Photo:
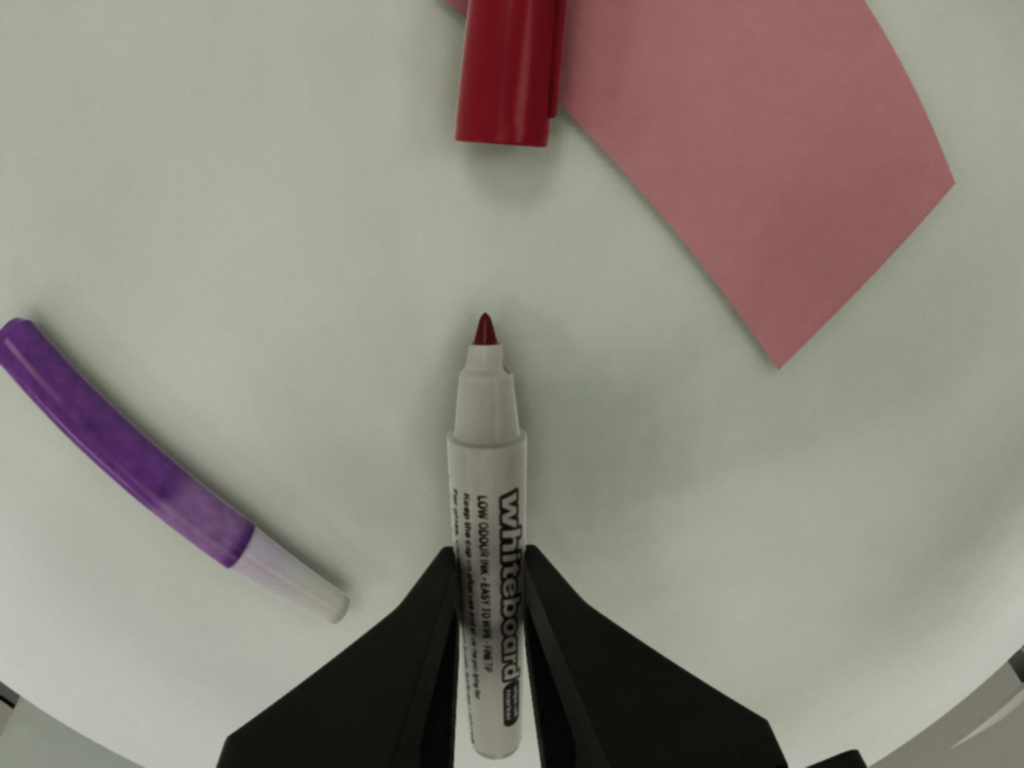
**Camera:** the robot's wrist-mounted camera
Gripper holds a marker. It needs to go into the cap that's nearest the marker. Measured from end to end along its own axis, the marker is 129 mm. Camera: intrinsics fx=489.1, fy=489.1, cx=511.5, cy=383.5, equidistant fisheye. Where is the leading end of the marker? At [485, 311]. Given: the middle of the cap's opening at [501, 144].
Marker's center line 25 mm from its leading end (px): [486, 434]
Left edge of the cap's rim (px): [459, 141]
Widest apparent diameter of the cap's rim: 83 px
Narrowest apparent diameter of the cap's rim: 1 px
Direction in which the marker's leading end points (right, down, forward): [0.00, -0.97, -0.22]

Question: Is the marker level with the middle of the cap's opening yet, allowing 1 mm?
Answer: No
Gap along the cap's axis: 32 mm
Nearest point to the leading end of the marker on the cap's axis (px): [487, 322]
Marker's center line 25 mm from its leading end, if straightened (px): [478, 421]
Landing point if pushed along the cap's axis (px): [498, 144]

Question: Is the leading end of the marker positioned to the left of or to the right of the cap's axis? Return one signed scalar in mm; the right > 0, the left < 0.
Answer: -1

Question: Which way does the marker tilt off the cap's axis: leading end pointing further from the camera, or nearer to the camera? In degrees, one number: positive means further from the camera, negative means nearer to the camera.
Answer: 14.9

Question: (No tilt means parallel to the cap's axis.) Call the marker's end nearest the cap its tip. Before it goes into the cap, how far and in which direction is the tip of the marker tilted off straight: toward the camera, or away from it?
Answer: 14.9° away from the camera

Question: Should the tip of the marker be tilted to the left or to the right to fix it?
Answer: The tip should be tilted to the right.
